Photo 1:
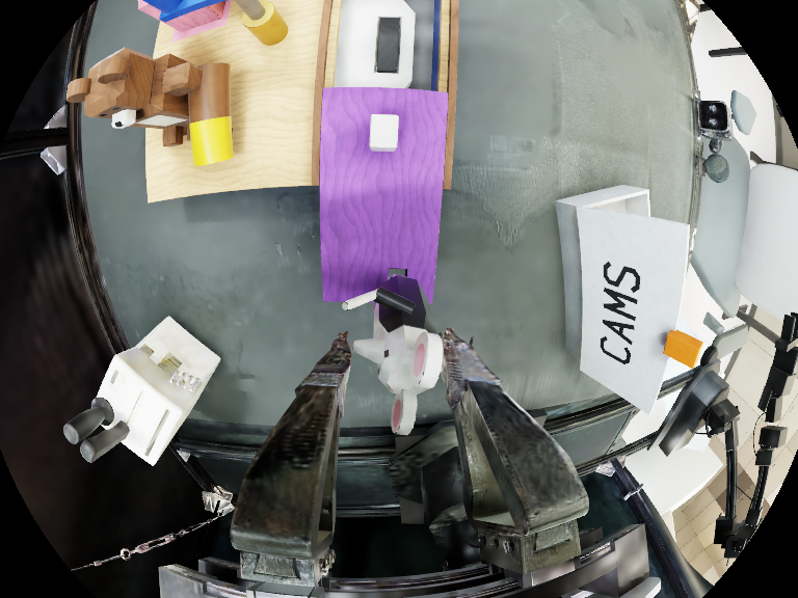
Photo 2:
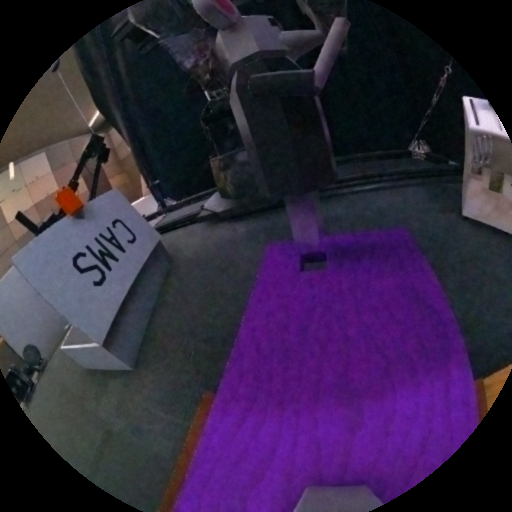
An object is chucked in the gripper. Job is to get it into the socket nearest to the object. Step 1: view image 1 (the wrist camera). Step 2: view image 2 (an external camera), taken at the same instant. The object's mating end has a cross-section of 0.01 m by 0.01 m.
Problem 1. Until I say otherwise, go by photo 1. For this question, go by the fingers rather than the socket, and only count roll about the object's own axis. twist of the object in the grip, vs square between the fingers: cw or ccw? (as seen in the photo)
cw
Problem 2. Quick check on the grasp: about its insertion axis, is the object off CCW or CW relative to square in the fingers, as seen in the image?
CW
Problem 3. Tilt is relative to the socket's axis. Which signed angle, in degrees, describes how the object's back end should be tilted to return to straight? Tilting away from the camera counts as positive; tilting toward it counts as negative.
-4°
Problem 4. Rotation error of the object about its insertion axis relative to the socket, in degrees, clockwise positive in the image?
+12
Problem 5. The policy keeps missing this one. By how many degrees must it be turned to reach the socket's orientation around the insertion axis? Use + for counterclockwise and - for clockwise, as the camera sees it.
12°
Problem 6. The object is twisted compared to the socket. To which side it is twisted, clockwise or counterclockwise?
Clockwise
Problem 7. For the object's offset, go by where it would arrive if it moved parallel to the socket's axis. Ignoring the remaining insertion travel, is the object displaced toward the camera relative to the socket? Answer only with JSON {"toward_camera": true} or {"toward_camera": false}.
{"toward_camera": true}
